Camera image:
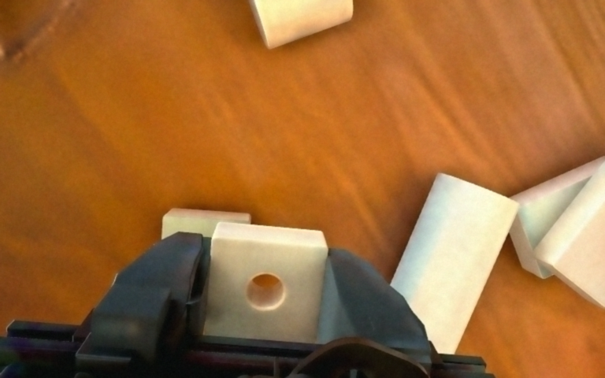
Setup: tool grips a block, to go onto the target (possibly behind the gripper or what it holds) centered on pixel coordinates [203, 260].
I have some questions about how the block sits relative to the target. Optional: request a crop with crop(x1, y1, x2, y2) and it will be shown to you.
crop(110, 8, 480, 378)
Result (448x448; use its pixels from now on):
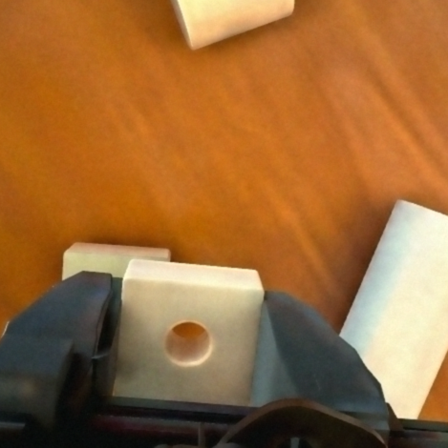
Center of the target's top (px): (113, 306)
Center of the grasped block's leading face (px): (189, 320)
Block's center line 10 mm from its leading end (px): (188, 336)
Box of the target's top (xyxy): [57, 249, 170, 360]
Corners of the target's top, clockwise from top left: (62, 249), (170, 257), (162, 360), (57, 354)
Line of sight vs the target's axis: 16.4 deg
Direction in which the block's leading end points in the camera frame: [-0.06, -0.22, 0.97]
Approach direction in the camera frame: [-0.08, -0.12, 0.99]
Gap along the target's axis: 0.023 m
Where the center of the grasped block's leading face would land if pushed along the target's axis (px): (188, 297)
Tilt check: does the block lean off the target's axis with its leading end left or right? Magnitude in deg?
1.1 deg right
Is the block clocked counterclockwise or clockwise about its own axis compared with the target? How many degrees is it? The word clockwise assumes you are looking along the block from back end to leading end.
1.1 deg clockwise
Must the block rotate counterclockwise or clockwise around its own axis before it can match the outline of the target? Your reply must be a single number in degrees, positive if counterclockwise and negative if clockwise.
1.1
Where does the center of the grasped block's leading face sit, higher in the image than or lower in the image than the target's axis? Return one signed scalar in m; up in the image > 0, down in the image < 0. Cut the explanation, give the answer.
0.002
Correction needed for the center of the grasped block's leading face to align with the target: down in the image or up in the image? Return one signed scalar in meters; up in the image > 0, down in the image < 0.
-0.002
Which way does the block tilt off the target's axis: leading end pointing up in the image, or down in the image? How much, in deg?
5.6 deg up
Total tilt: 5.7 deg
